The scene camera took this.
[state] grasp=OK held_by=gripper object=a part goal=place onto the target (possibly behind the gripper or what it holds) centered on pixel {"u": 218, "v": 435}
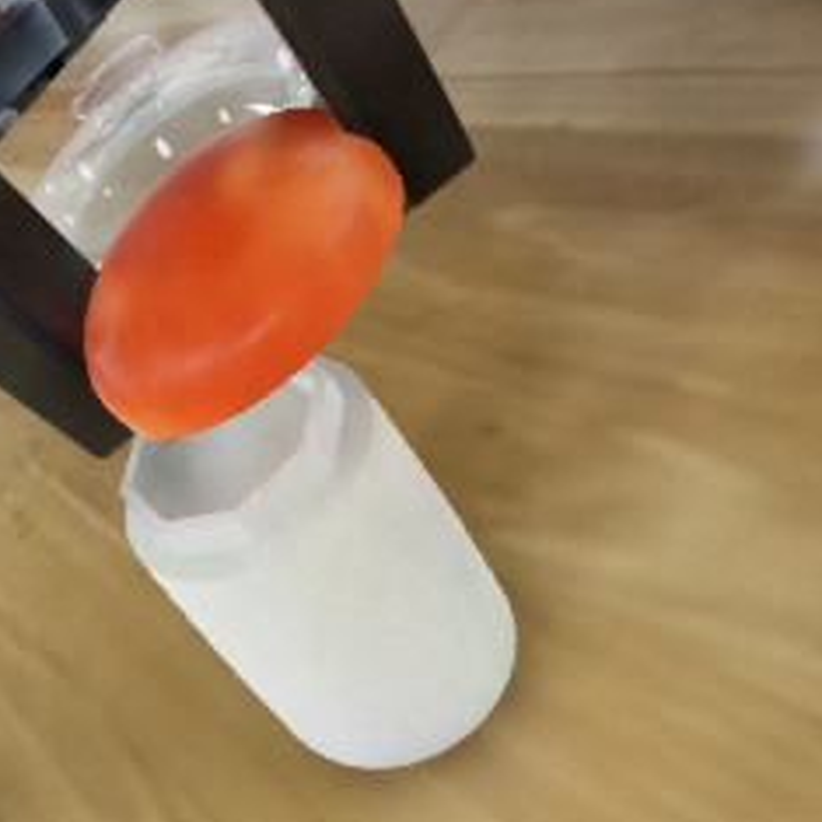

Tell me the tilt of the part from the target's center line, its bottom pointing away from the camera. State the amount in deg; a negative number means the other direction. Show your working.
If it were straight, the part would be seen about 58° from end-on
It's seen about 64° from end-on
Its rear end leans 64 - 58 = 6° further from the camera, so its bottom points nearer to the camera
=> -6
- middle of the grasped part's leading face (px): [246, 298]
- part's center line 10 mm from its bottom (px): [169, 208]
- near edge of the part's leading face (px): [305, 369]
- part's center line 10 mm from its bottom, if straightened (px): [185, 200]
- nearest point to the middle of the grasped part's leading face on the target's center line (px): [155, 354]
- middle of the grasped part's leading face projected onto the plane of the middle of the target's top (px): [302, 389]
